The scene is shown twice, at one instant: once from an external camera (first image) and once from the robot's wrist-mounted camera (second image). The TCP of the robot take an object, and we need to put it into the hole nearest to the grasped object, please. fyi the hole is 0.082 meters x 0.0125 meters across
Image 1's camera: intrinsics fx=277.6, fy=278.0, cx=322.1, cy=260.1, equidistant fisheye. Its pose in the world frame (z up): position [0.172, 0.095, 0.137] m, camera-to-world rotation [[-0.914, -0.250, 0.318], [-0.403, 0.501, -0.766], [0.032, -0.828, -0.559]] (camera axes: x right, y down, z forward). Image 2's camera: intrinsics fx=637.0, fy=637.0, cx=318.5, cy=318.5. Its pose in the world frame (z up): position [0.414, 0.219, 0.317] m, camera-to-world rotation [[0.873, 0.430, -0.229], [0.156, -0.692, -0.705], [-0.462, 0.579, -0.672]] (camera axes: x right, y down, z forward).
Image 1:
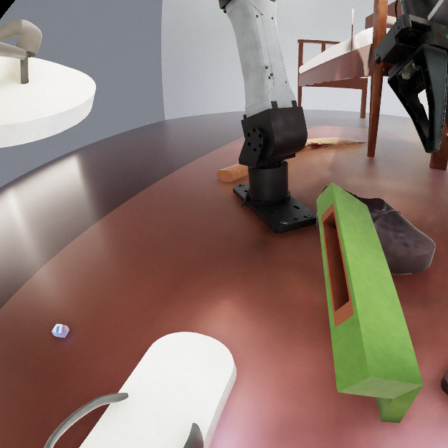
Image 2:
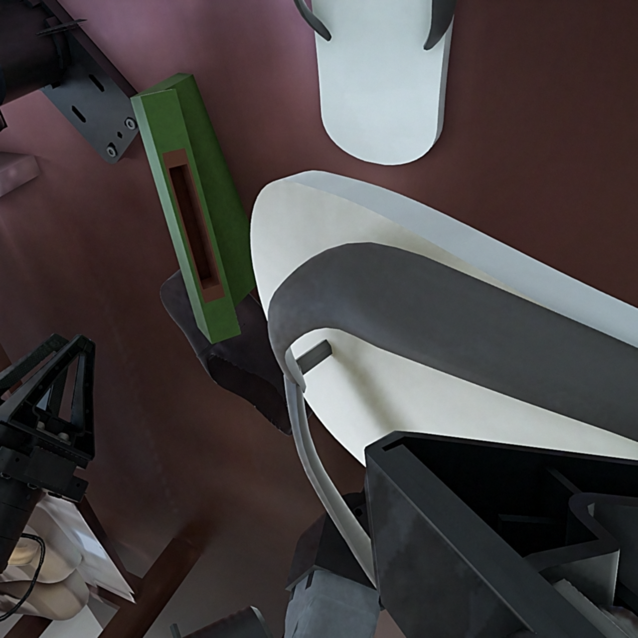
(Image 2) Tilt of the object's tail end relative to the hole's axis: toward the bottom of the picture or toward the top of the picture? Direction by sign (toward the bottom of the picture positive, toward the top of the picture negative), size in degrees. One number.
4
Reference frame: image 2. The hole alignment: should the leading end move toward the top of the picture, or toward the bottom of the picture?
Down
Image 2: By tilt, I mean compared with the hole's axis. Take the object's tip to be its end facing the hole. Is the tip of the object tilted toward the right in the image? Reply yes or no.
no
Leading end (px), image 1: [71, 117]
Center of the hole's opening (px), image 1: [333, 254]
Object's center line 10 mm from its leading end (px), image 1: [59, 113]
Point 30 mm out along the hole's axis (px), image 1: [294, 233]
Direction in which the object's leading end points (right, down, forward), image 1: [0.85, 0.39, 0.35]
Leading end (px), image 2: [268, 279]
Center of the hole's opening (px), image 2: [195, 228]
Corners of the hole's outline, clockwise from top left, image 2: [168, 168], [187, 163], [220, 284], [202, 289]
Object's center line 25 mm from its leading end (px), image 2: [298, 297]
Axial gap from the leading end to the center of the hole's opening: 173.4 mm
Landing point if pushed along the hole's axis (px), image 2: [178, 218]
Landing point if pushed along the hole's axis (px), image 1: [344, 256]
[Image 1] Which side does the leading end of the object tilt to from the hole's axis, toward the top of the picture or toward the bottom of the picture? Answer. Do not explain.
Up
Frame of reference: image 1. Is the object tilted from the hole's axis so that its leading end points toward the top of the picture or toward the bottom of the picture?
Up
